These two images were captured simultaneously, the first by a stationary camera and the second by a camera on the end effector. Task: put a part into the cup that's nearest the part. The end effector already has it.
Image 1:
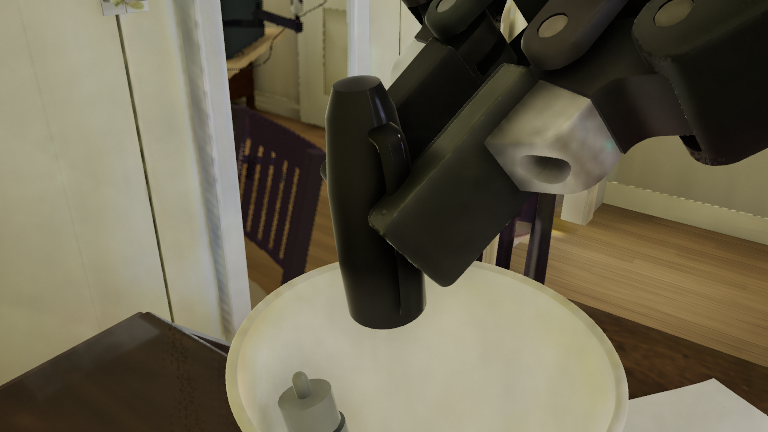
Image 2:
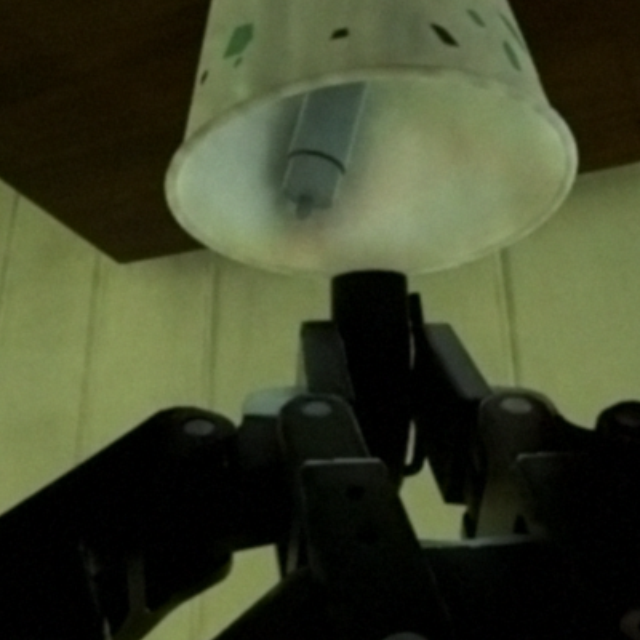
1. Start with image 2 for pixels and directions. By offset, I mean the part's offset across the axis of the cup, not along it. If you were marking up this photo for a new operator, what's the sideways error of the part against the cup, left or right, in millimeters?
Left, 1.3 mm

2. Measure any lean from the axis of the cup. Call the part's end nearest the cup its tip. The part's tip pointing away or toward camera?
toward

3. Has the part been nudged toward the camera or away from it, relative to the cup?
Away from it

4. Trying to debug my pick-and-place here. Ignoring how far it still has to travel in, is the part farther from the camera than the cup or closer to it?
Farther

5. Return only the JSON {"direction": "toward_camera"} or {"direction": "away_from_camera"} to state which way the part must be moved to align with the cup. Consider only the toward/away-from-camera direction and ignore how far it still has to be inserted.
{"direction": "toward_camera"}
